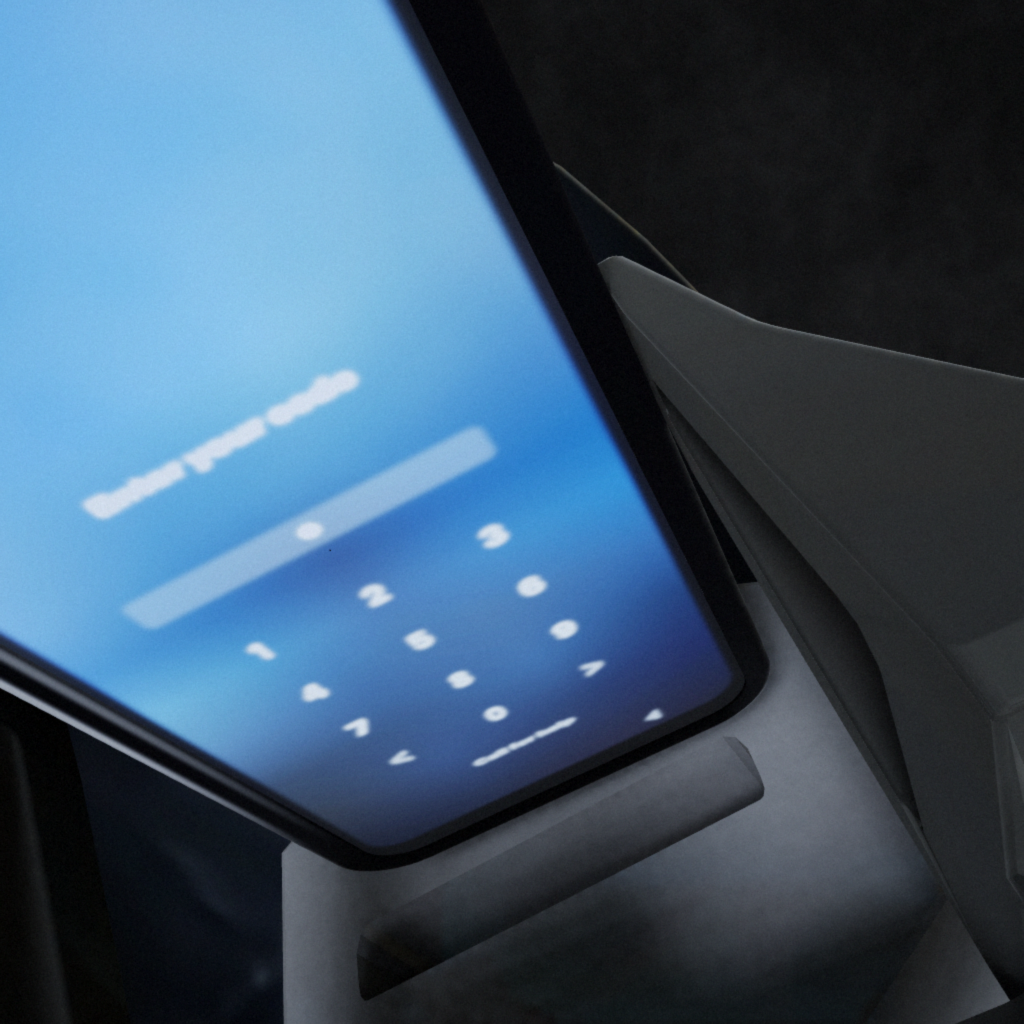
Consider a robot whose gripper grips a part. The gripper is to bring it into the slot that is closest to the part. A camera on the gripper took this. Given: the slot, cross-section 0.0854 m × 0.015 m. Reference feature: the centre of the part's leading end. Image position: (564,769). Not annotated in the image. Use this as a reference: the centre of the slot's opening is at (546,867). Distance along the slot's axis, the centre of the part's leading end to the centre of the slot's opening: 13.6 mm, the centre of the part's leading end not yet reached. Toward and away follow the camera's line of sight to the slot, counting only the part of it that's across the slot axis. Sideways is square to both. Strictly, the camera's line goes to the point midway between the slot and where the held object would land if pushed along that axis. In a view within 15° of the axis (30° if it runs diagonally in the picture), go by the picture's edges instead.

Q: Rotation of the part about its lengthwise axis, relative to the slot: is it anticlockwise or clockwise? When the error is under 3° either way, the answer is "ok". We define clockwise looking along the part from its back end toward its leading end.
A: ok

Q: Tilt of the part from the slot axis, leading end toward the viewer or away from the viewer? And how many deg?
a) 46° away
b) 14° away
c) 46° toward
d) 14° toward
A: b
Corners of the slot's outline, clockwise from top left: (354,930), (738,727), (769,795), (360,1004)
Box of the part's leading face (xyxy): [395, 666, 747, 871]
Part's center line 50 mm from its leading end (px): (447,651)
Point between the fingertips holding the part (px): (296,469)
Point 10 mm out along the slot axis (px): (518,844)
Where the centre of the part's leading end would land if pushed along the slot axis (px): (599,804)
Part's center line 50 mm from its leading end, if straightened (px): (402,611)
